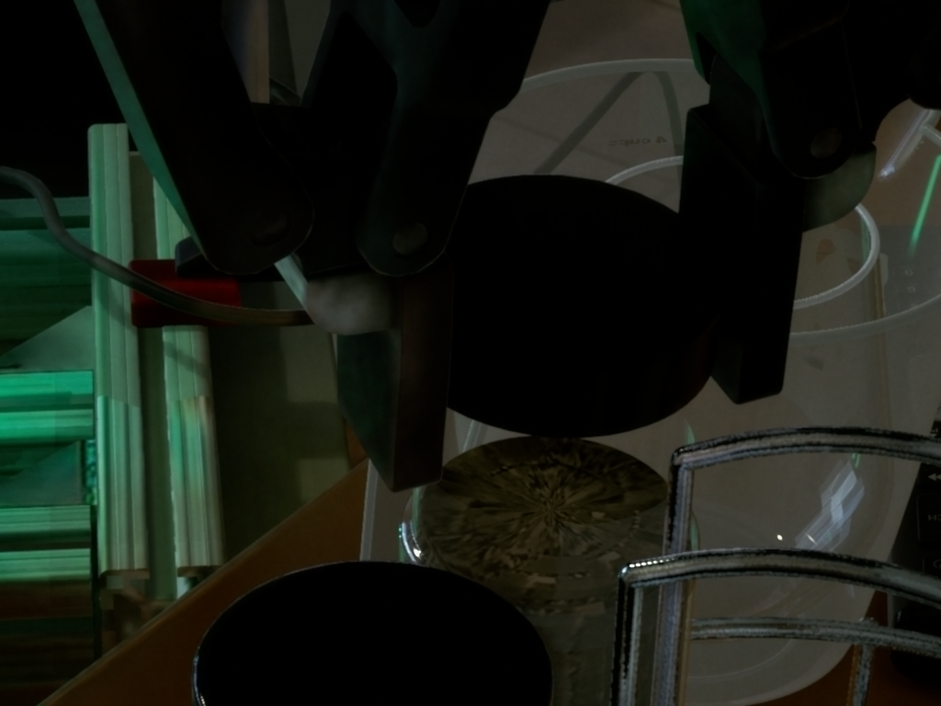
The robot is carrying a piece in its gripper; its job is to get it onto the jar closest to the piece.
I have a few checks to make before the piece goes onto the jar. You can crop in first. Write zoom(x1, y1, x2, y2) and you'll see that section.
zoom(320, 216, 810, 706)
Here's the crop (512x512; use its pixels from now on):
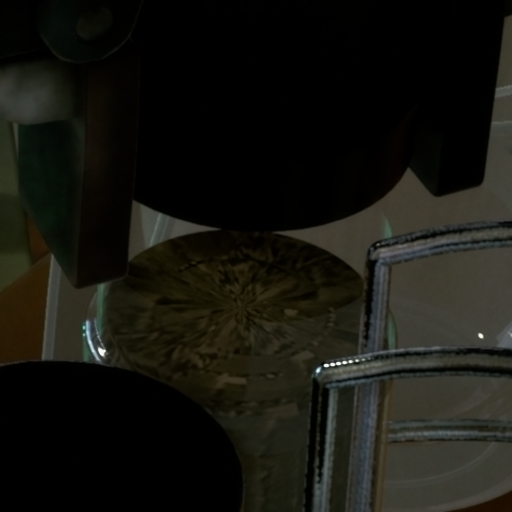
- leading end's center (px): [242, 126]
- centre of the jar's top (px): [241, 307]
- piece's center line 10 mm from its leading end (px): [249, 64]
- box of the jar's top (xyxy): [105, 228, 377, 391]
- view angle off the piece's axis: 54 deg
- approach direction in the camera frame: [-0.03, 0.83, 0.55]
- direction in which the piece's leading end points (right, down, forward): [-0.08, 0.80, 0.60]
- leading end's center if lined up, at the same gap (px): [251, 133]
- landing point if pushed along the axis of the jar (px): [232, 299]
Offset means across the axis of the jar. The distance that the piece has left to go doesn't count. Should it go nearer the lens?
Yes
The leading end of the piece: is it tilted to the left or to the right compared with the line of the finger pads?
left
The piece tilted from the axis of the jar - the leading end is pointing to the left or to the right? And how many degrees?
left, 3 deg
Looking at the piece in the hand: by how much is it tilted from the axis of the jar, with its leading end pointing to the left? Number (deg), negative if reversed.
3
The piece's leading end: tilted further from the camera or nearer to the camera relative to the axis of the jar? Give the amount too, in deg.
further, 3 deg
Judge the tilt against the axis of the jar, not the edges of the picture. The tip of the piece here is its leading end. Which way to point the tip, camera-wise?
Toward the camera.
